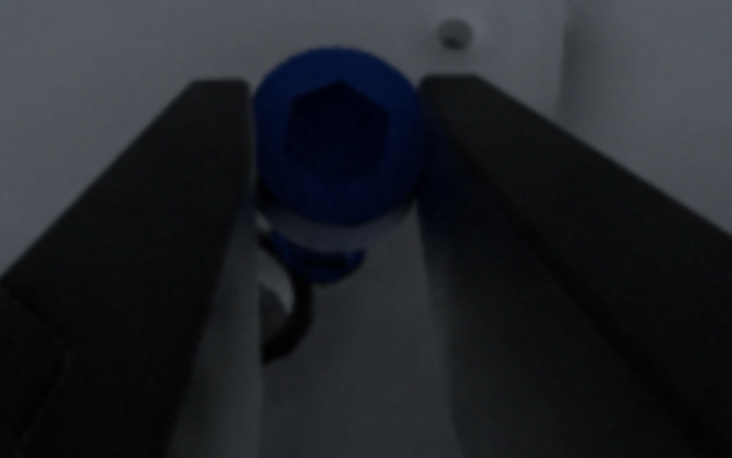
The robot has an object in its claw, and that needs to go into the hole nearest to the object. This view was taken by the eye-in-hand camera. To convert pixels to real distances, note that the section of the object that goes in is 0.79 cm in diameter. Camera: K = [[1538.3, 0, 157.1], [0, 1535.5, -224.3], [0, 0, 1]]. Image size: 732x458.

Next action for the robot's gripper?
Tilt the object's top 8 deg away from the camera, pivoting on its leading end. Move the object 6.5 mm left and 2.7 mm towards the camera. Then guide it straight in.
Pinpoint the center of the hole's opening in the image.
(238, 293)
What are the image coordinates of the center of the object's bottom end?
(319, 236)
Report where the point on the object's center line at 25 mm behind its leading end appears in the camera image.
(335, 144)
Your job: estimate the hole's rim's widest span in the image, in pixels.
109 px
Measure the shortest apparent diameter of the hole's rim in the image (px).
106 px
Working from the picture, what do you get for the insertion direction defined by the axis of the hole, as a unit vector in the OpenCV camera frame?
[0.04, 0.63, 0.78]
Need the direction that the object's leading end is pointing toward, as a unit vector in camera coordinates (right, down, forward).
[0.05, 0.51, 0.86]
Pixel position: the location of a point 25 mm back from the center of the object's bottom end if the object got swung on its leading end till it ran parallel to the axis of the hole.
(333, 95)
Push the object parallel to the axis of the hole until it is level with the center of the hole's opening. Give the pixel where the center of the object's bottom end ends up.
(316, 268)
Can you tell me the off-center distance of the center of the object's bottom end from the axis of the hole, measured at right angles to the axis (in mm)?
7.1 mm
